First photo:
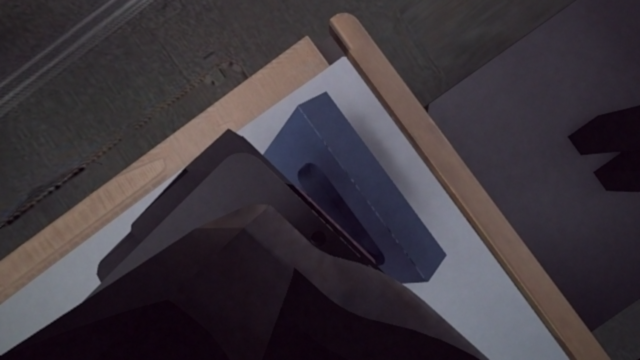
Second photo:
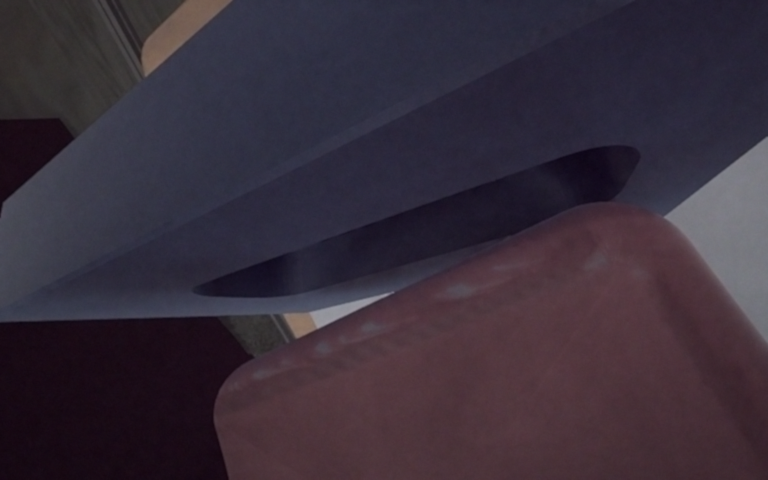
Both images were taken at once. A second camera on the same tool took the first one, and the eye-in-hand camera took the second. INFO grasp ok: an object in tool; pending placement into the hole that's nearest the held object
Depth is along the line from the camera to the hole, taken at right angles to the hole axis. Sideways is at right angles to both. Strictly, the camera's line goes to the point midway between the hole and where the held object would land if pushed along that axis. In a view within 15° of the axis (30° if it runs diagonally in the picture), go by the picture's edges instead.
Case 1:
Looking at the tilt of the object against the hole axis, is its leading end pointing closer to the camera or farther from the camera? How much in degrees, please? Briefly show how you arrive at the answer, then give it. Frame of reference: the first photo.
If it were straight, the object would be seen about 60° from end-on
It's seen about 68° from end-on
Its tail end leans 68 - 60 = 8° farther from the camera, so its leading end points closer to the camera
Answer: Closer, 8 degrees

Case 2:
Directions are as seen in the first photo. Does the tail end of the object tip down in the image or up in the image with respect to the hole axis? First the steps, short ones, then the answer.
Leading end at [330, 224]
10 mm back along its center line: [321, 236]
If it were straight, that would be at [319, 234]
The difference has a component of 2.8 px down in the image
At about 1.69 px/mm, that's 2.8 / 1.69 = 1.7 mm
Its tail end leans asin(1.7 / 10) = 10° that way, so its leading end points up in the image
Answer: Down

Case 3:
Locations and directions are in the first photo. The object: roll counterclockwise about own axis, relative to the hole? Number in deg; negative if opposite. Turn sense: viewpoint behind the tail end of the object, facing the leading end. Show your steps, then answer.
Across its leading end, its midline runs from [289, 185] to [370, 262]
Matched to the hole, that would run from [290, 185] to [369, 262]
So it's rolled about 2° counterclockwise
Answer: 2
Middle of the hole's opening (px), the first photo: [339, 216]
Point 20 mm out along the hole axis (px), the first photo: [317, 235]
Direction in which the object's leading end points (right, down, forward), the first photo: [0.59, -0.66, 0.46]
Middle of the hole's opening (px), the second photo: [377, 254]
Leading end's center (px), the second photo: [386, 299]
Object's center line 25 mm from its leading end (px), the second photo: [446, 451]
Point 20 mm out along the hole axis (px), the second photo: [396, 369]
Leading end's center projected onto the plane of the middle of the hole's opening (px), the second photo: [378, 253]
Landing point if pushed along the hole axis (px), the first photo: [339, 216]
